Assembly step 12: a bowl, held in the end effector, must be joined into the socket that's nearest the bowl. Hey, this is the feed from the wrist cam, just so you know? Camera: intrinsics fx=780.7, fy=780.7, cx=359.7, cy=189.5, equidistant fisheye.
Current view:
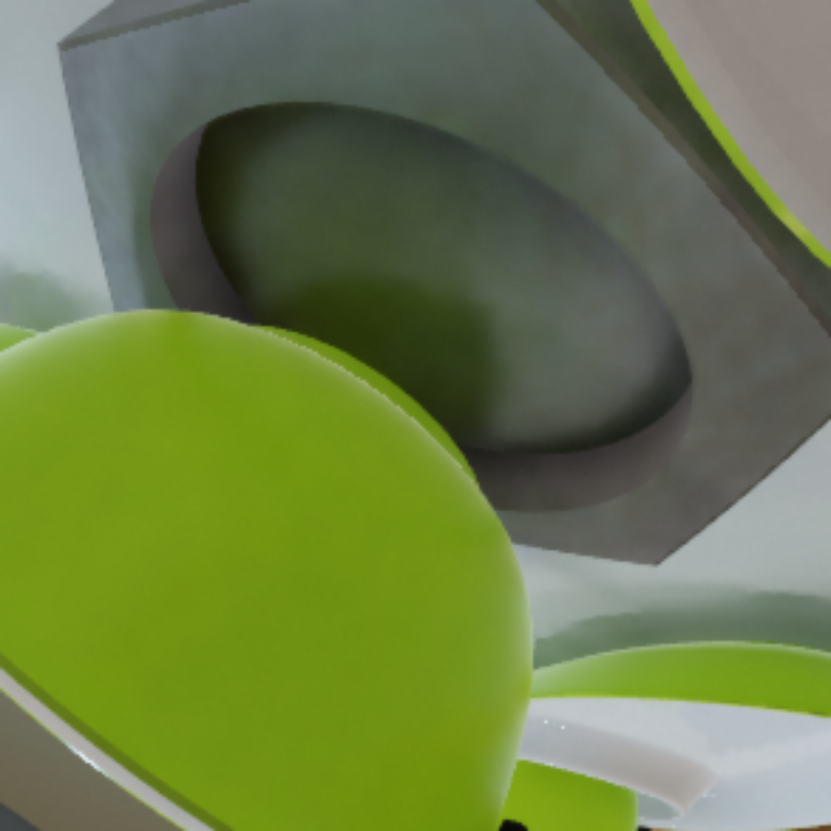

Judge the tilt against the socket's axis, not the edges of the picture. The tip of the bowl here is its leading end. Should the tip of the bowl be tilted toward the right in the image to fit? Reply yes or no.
no
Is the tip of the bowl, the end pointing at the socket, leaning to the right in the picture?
Yes
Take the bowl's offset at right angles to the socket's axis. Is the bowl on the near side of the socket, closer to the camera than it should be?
No
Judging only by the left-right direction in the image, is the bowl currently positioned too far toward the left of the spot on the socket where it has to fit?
Yes
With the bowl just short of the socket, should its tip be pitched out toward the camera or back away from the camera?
Out toward the camera
